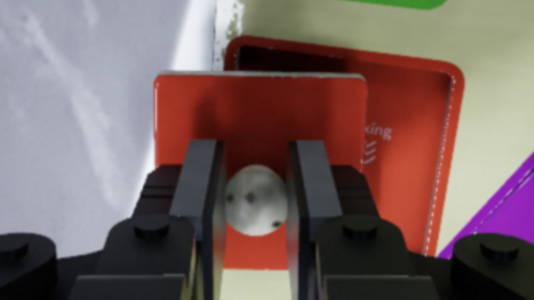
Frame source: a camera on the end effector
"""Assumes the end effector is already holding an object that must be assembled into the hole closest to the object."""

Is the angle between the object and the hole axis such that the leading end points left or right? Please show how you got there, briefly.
Leading end at (258, 169)
10 mm back along its center line: (258, 190)
If it were straight, that would be at (249, 192)
The difference has a component of 7.7 px right
At about 5.22 px/mm, that's 7.7 / 5.22 = 1.5 mm
Its tail end leans asin(1.5 / 10) = 9° that way, so its leading end points left
Final answer: Left
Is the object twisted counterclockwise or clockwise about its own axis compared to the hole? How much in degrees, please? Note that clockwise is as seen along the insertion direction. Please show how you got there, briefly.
Across its leading end, its midline runs from (156, 168) to (361, 171)
Matched to the hole, that would run from (156, 161) to (360, 178)
So it's rolled about 4° counterclockwise
Final answer: Counterclockwise, 4°
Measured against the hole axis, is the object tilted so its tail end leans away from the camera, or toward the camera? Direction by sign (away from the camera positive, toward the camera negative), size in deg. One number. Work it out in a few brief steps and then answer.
If it were straight, the object would be seen about 28° from end-on
It's seen about 23° from end-on
Its tail end leans 28 - 23 = 5° toward the camera, so its leading end points away from the camera
Final answer: -5
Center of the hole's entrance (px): (331, 158)
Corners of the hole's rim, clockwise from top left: (235, 43), (455, 73), (422, 267), (220, 233)
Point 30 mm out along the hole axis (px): (315, 229)
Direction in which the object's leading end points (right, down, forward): [0.00, -0.25, 0.97]
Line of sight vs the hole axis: 25°
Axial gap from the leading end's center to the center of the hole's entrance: 8.0 mm
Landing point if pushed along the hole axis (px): (265, 153)
